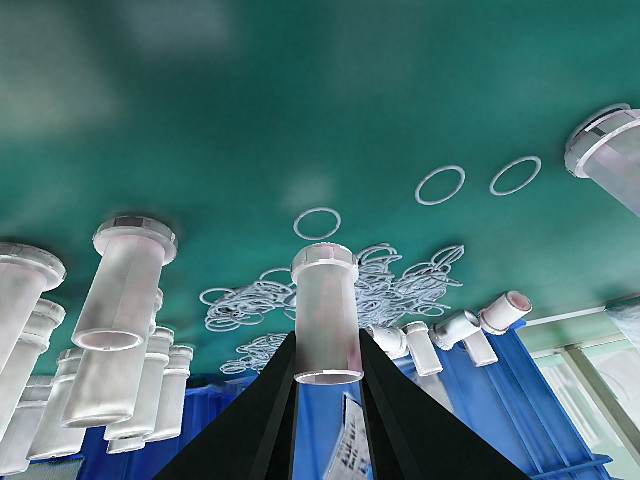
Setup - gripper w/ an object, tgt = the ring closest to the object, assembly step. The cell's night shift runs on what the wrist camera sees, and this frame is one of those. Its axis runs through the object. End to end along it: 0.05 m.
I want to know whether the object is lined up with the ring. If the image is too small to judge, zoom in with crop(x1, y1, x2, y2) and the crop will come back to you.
crop(240, 160, 490, 410)
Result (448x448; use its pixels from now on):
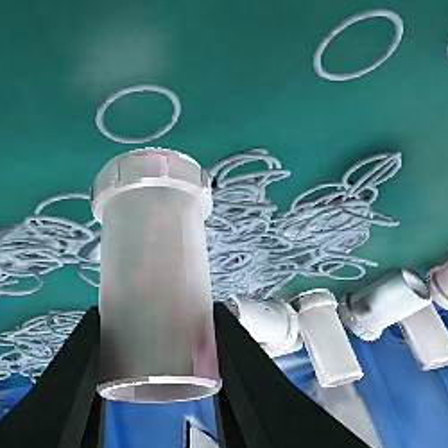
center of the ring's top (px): (139, 117)
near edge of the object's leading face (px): (143, 146)
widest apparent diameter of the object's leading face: 103 px
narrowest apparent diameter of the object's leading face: 56 px
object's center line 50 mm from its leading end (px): (159, 390)
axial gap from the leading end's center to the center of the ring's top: 19.1 mm
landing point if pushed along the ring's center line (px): (138, 121)
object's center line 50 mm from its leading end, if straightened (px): (199, 385)

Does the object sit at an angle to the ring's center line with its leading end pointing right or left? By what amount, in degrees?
right, 9 degrees

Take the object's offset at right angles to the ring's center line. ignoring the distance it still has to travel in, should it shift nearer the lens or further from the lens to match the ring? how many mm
nearer the lens, 1.7 mm

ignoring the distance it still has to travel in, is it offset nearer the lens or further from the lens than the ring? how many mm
further from the lens, 1.7 mm
